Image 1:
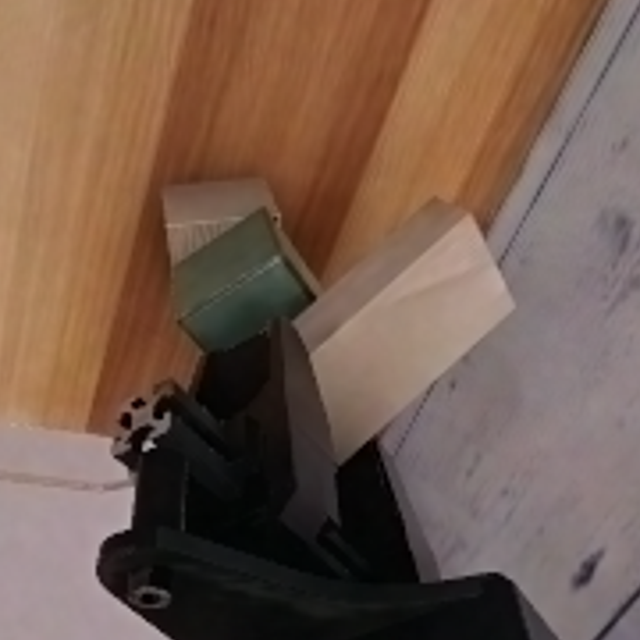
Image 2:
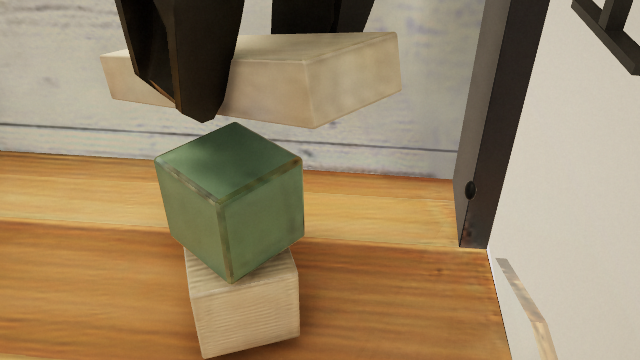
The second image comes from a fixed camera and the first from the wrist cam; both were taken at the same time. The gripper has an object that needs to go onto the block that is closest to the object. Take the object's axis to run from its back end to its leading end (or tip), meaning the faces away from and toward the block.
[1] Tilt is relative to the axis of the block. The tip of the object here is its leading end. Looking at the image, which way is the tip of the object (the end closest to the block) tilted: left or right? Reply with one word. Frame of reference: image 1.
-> left
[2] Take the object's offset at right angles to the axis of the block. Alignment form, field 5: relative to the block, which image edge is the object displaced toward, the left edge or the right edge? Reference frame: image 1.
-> Right edge
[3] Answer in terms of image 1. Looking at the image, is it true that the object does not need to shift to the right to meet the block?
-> Yes
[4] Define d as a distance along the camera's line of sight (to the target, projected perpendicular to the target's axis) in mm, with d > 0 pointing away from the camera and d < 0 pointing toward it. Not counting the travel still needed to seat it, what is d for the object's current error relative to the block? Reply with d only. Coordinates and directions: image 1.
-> 7
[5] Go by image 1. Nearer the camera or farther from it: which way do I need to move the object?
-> Nearer the camera.
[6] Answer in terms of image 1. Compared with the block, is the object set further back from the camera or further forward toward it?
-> Further back
